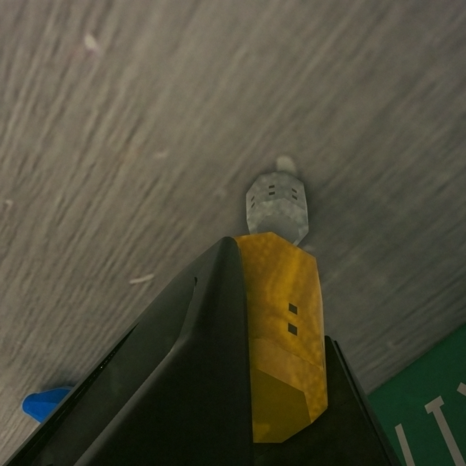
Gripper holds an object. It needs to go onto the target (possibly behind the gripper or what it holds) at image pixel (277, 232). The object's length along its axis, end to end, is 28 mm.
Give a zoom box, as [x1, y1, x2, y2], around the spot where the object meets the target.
[150, 150, 380, 380]
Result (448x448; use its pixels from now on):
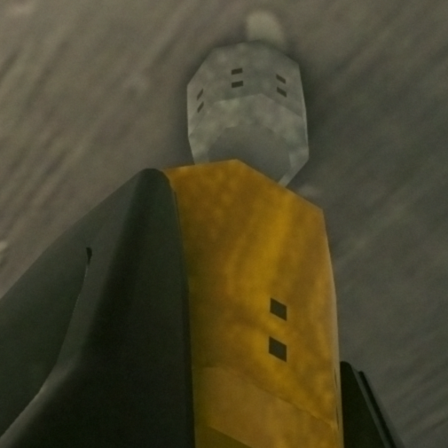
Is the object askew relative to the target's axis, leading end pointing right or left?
Right
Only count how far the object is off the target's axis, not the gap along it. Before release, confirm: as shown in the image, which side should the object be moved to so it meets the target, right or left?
Right
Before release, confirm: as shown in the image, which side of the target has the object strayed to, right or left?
Left
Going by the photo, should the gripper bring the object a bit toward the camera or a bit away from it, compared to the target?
A bit toward the camera, 1.1 mm.
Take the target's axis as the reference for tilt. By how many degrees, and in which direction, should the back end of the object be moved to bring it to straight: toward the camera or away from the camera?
3°, toward the camera
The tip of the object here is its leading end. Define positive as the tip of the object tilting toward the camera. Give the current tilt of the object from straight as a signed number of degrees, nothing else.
3
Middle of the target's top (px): (249, 159)
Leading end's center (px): (211, 259)
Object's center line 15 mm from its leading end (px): (200, 368)
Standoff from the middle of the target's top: 20.0 mm
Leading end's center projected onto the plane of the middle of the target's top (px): (215, 167)
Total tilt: 4°
